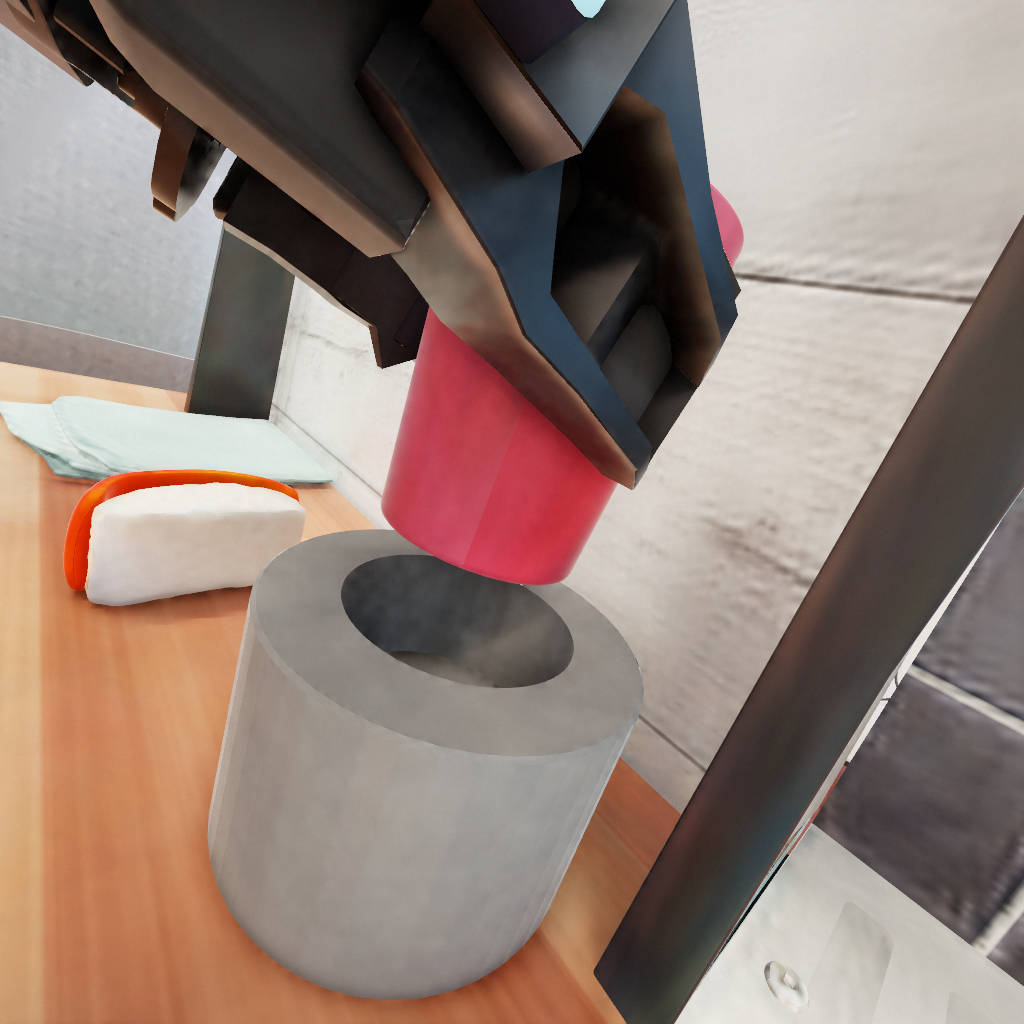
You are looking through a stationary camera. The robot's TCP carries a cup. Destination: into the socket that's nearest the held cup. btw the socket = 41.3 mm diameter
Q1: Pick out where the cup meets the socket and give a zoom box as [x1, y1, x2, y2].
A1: [270, 370, 680, 780]
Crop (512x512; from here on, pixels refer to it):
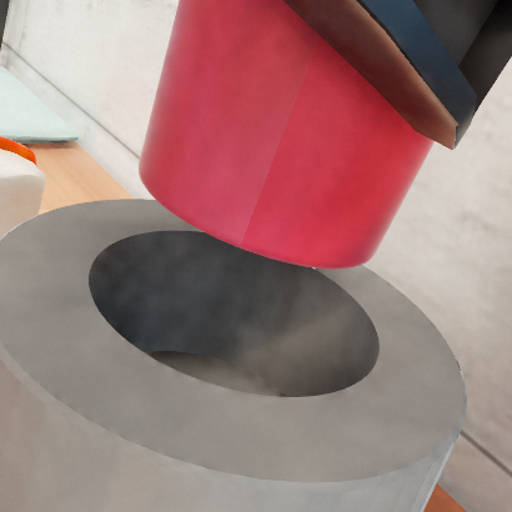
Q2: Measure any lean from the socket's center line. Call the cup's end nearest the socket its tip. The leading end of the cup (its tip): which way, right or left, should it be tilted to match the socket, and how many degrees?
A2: Right, 3°
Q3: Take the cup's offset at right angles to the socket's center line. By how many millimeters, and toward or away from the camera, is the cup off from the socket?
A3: 1 mm away from the camera.
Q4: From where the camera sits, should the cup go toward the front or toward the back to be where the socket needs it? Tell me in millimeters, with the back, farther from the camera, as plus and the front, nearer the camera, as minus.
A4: -1 mm
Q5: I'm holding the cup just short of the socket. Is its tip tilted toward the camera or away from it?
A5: Toward the camera.
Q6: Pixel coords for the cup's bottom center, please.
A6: (257, 210)
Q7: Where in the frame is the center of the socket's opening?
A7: (240, 298)
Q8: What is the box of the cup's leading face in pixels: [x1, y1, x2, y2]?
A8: [135, 159, 372, 273]
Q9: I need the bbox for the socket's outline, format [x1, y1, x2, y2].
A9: [88, 230, 379, 396]
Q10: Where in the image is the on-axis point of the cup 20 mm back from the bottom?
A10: (310, 72)
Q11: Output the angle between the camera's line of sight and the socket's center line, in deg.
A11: 62°
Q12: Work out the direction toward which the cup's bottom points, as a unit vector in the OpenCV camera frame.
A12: [-0.36, 0.91, 0.22]
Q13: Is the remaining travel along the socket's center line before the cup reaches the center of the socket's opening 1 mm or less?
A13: No
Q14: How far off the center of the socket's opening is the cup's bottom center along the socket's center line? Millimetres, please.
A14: 13 mm
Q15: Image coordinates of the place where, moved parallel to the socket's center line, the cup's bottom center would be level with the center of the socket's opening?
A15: (231, 291)
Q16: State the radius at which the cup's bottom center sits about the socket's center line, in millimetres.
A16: 2 mm
